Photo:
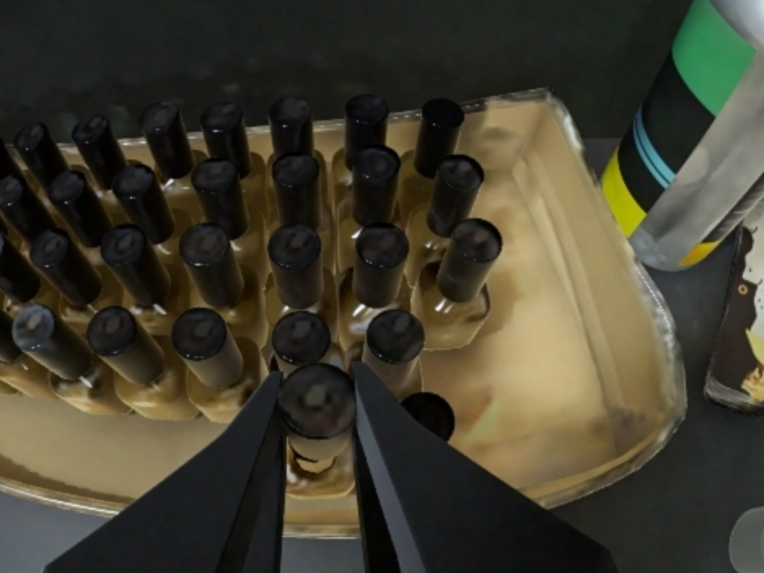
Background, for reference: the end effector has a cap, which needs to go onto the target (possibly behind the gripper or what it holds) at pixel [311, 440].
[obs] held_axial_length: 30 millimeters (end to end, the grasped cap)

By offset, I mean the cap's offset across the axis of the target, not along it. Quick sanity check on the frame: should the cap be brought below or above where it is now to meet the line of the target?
Below
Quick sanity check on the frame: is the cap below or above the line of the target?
Above
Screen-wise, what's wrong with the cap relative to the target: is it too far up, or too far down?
It's too far up on the screen.
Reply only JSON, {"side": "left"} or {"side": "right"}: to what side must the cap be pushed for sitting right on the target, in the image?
{"side": "left"}
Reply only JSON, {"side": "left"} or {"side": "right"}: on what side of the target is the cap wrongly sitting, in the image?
{"side": "right"}
